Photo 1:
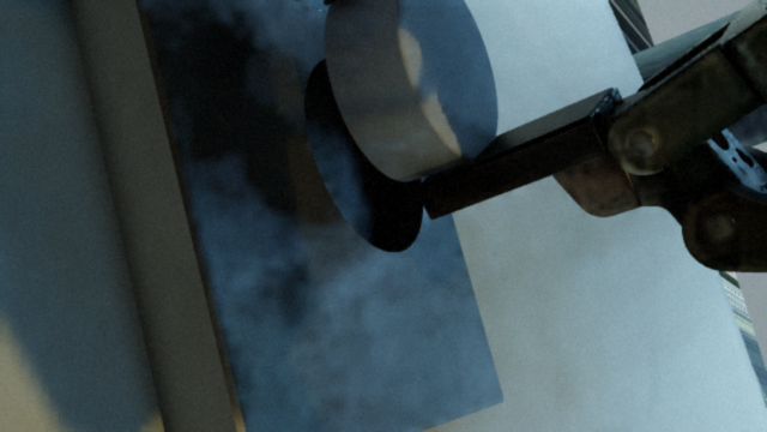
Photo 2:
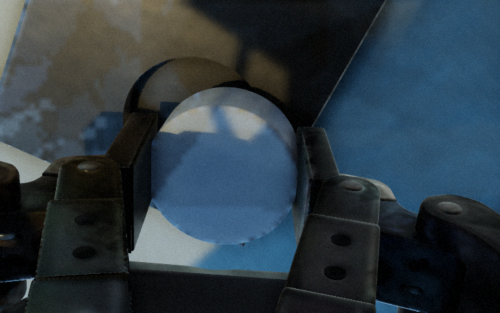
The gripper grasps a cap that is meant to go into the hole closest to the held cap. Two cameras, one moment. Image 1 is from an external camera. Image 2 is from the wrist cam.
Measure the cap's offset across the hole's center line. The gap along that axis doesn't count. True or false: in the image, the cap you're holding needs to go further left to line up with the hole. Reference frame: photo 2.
True
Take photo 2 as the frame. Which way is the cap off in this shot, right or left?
It's off to the right.
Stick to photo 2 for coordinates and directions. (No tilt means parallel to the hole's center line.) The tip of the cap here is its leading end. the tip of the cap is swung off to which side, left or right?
right
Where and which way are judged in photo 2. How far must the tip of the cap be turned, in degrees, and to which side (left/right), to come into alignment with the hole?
4 degrees, left
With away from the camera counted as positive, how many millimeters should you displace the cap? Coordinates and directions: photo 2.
-3 mm
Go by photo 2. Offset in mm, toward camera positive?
-3 mm
